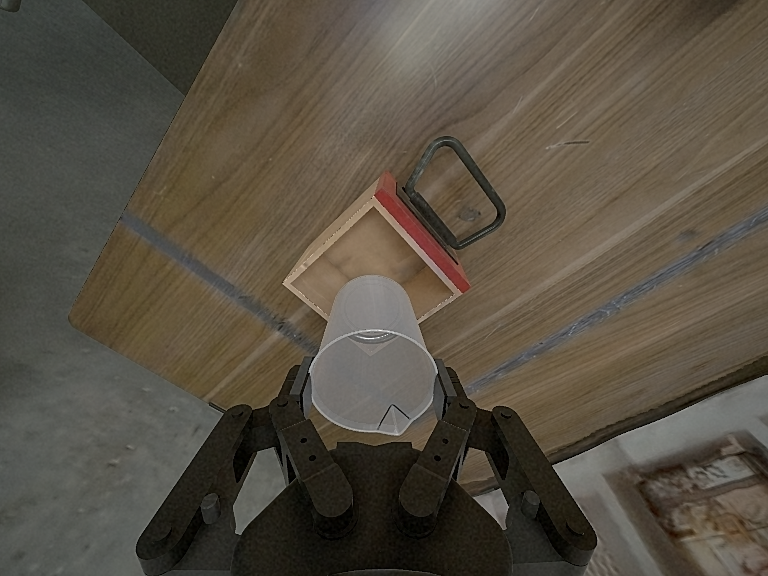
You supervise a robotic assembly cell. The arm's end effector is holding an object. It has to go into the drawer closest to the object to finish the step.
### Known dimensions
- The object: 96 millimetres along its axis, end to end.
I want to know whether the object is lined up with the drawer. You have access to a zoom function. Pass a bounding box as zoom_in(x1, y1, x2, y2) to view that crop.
zoom_in(200, 130, 500, 430)
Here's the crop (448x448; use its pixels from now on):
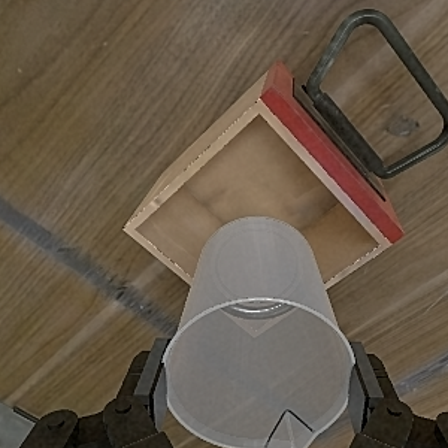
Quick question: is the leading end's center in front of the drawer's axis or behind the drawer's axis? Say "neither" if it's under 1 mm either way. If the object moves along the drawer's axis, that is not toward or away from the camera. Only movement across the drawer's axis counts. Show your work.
Leading end at [257, 266], drawer at [257, 237]
Gap along the axis ≈ 7.1 mm
Pushed straight in, it lands at [258, 259]
Its miss has a component of 21.6 px away from the viewer
Scale that way ≈ 1.43 px/mm
Offset = 21.6 / 1.43 = 15.1 mm
=> Behind
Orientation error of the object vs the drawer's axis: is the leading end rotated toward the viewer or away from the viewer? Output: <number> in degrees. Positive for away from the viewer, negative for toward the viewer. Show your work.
Leading end at [257, 266]
50 mm back along its center line: [258, 314]
If it were straight, that would be at [249, 323]
The difference has a component of 9.3 px toward the viewer
At about 1.58 px/mm, that's 9.3 / 1.58 = 5.9 mm
Its rear end leans asin(5.9 / 50) = 7° that way, so its leading end points away from the viewer
=> 7
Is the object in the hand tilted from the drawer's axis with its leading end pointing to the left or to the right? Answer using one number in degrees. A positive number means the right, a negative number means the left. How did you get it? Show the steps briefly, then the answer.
Leading end at [257, 266]
50 mm back along its center line: [258, 314]
If it were straight, that would be at [249, 323]
The difference has a component of 7.3 px to the right
At about 2.06 px/mm, that's 7.3 / 2.06 = 3.5 mm
Its rear end leans asin(3.5 / 50) = 4° that way, so its leading end points to the left
=> -4
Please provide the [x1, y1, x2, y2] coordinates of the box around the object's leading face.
[205, 218, 307, 309]
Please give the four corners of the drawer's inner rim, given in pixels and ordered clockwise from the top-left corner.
[133, 229], [259, 112], [380, 245], [255, 331]
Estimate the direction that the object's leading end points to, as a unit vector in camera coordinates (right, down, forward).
[-0.05, -0.40, 0.91]
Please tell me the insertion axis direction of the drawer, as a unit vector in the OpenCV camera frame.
[0.04, -0.50, 0.87]
